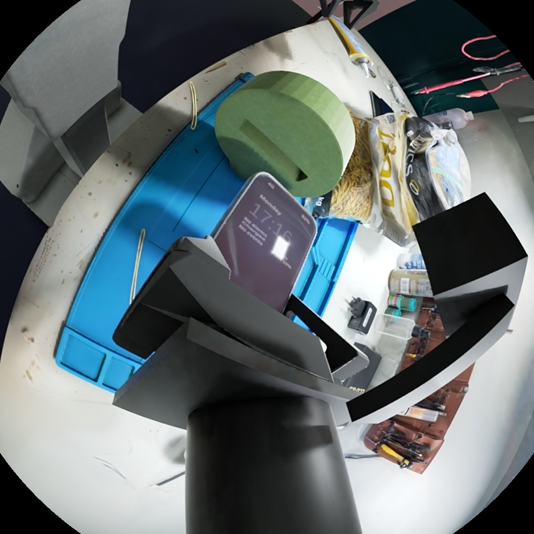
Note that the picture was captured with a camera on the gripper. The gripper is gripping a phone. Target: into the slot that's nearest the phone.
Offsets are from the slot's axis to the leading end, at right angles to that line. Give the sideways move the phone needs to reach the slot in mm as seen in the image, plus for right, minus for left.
-34.3 mm
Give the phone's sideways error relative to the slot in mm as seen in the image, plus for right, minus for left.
+34.3 mm
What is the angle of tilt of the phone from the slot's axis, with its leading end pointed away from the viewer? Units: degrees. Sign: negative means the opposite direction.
7
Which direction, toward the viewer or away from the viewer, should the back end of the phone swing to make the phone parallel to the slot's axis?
away
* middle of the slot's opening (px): (273, 151)
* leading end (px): (289, 198)
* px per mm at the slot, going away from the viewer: 0.7
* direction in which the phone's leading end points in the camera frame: [0.42, -0.84, 0.35]
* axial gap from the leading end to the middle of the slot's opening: 34.0 mm
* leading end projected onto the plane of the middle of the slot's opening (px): (304, 171)
